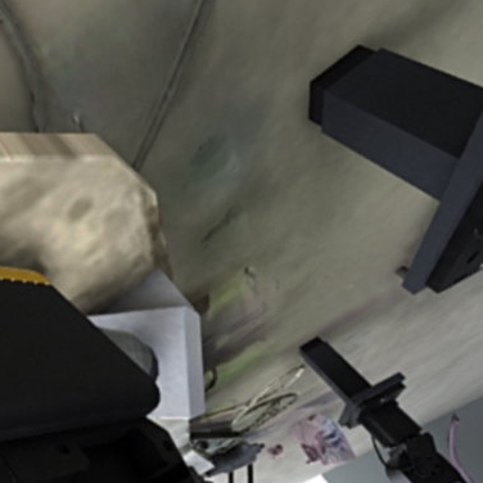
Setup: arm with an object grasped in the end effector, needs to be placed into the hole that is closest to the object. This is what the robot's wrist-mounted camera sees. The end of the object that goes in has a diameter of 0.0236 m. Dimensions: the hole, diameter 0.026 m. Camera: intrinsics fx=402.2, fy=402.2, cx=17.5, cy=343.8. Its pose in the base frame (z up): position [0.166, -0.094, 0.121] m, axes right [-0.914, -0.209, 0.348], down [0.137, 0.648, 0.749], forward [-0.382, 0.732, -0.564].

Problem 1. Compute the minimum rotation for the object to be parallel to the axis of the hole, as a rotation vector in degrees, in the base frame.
[-5, -16, -17]
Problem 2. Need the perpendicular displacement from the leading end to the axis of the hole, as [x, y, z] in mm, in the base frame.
[3.2, 4.7, -0.8]
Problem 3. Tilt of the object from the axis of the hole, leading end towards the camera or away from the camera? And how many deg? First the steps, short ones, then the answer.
Leading end at [134, 361]
10 mm back along its center line: [116, 360]
If it were straight, that would be at [125, 361]
The difference has a component of 10.1 px away from the camera
At about 2.5 px/mm, that's 10.1 / 2.5 = 4.0 mm
Its tail end leans asin(4.0 / 10) = 24° that way, so its leading end points towards the camera
Final answer: towards, 24°
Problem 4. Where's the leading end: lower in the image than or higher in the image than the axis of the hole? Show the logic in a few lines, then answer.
Leading end at [134, 361], hole at [127, 368]
Gap along the axis ≈ 6.9 mm
Pushed straight in, it lands at [139, 362]
Its miss has a component of 7.0 px up in the image
Scale that way ≈ 2.36 px/mm
Offset = 7.0 / 2.36 = 3.0 mm
Final answer: higher
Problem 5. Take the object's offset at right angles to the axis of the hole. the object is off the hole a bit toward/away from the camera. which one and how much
toward, 4.9 mm
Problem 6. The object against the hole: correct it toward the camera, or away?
away
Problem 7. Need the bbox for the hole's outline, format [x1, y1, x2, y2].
[98, 337, 158, 399]
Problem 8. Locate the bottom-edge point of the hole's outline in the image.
[126, 399]
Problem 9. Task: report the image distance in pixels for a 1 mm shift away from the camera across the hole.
2.3
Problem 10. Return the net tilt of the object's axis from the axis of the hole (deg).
24°
